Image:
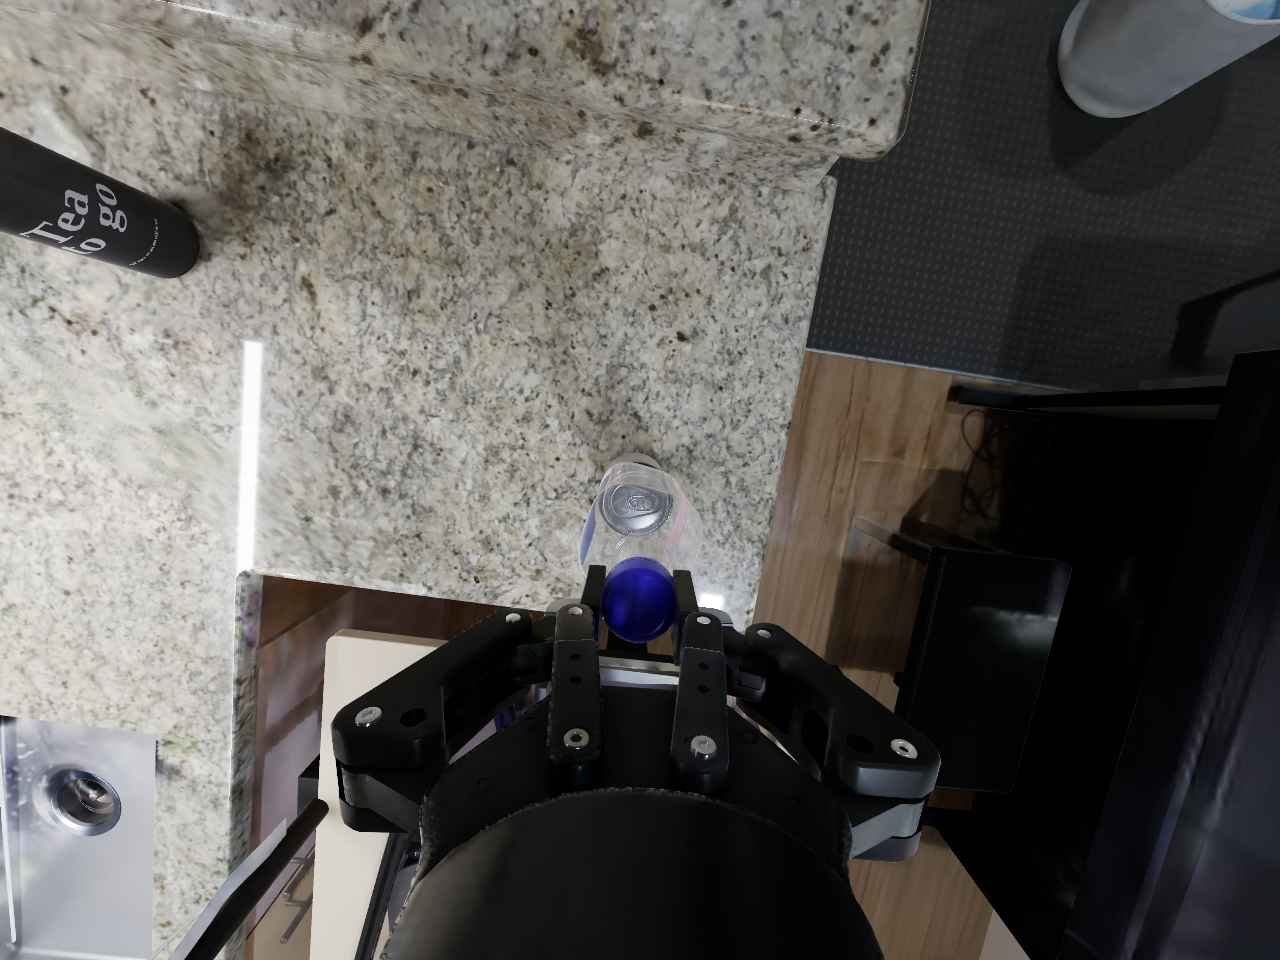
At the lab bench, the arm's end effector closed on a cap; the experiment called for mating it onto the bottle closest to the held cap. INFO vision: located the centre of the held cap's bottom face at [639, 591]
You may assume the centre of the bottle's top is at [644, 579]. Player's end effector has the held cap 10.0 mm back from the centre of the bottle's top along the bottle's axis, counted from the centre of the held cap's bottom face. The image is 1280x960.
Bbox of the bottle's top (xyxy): [616, 551, 673, 606]
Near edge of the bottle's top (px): [642, 551]
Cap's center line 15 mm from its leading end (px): [639, 604]
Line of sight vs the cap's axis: 18.1 deg
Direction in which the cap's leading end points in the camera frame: [0.00, -0.08, 1.00]
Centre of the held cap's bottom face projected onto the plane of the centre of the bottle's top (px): [638, 583]
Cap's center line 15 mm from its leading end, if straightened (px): [640, 606]
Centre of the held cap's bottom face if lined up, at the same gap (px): [645, 587]

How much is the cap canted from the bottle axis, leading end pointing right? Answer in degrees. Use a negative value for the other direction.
1.0

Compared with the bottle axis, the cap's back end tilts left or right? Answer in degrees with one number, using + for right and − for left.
-1.0

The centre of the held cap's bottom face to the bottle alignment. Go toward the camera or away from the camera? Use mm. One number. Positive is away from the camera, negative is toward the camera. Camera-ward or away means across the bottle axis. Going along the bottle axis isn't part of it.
-2

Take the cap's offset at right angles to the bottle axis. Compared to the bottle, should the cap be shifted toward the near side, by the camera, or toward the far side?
Toward the near side, 2 mm.

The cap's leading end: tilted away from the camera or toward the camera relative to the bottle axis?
Away

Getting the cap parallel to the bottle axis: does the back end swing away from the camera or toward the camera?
Away
